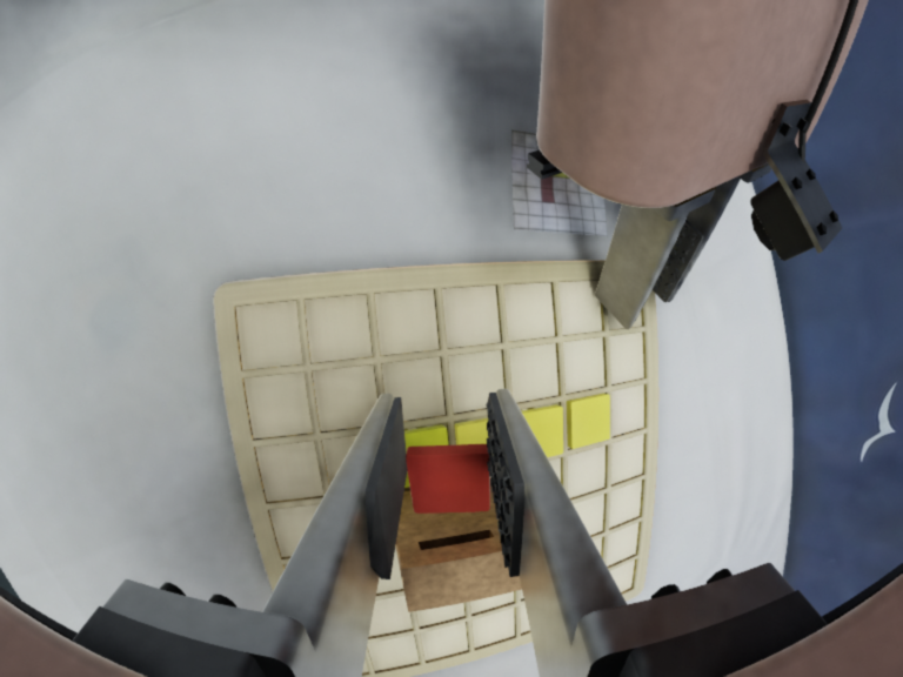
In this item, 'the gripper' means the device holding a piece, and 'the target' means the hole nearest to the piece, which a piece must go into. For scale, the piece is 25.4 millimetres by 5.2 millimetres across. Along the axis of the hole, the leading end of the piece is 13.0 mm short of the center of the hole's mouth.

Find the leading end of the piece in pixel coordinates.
(452, 507)
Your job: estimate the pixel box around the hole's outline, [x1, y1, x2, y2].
[418, 529, 494, 550]
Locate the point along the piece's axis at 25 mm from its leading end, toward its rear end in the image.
(447, 450)
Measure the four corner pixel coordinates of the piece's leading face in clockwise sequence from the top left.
(415, 503), (489, 501), (490, 511), (414, 513)
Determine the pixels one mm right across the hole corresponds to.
2.9
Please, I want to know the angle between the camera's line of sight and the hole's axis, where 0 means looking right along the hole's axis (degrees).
59°
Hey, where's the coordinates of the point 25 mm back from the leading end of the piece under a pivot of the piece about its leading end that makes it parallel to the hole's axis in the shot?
(445, 439)
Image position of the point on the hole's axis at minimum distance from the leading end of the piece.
(453, 508)
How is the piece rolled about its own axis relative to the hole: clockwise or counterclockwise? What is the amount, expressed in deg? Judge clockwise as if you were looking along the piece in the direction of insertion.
clockwise, 14°
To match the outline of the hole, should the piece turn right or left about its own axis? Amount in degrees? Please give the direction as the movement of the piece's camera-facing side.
right, 14°
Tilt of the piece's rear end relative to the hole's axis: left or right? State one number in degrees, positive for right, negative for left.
0
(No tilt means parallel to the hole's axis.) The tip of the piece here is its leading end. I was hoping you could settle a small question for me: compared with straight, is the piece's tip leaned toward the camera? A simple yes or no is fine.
No
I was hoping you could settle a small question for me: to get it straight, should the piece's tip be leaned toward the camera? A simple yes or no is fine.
Yes
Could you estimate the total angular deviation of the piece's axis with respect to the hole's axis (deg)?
19°
